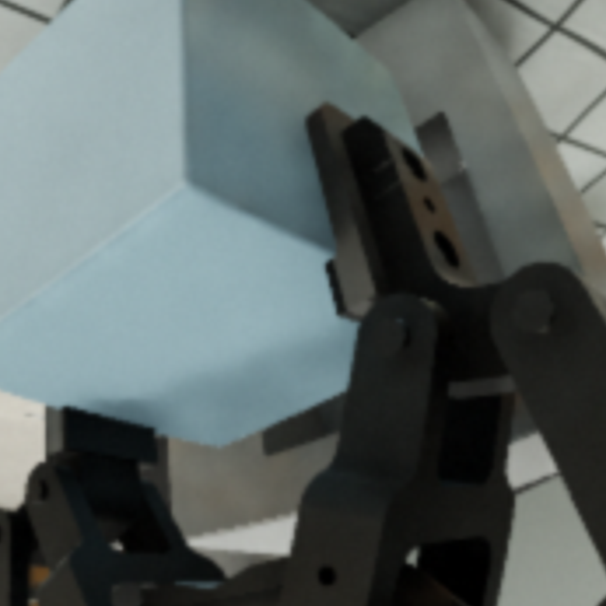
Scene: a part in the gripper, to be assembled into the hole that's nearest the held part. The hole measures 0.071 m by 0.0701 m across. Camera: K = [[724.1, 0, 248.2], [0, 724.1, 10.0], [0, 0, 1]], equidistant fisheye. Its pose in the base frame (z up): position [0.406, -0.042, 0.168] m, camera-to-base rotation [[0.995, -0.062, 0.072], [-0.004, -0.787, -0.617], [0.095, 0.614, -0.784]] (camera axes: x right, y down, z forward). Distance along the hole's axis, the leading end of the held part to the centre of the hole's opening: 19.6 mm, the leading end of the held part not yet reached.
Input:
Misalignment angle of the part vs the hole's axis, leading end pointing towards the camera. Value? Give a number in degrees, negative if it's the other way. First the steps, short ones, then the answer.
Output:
Leading end at (311, 260)
50 mm back along its center line: (139, 175)
If it were straight, that would be at (150, 166)
The difference has a component of 5.0 px farther from the camera
At about 2.83 px/mm, that's 5.0 / 2.83 = 1.8 mm
Its rear end leans asin(1.8 / 50) = 2° that way, so its leading end points closer to the camera
Final answer: 2

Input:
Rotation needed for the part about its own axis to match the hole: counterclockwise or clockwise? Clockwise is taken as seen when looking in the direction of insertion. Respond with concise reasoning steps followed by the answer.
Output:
Across its leading end, its midline runs from (206, 321) to (435, 180)
Matched to the hole, that would run from (206, 318) to (436, 184)
So it's rolled about 2° counterclockwise
Final answer: clockwise

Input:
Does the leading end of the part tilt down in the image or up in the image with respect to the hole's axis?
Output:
up

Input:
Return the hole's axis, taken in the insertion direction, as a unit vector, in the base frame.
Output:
[0.65, -0.76, 0.00]

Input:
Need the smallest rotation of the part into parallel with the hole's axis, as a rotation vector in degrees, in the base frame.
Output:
[0, 0, -4]
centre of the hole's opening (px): (359, 284)
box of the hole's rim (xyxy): [239, 109, 531, 457]
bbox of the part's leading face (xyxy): [196, 71, 487, 448]
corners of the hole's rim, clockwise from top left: (239, 231), (443, 109), (531, 350), (264, 457)
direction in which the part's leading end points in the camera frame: [0.69, 0.52, 0.50]
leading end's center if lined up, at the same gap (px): (312, 257)
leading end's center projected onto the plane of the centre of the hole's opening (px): (358, 286)
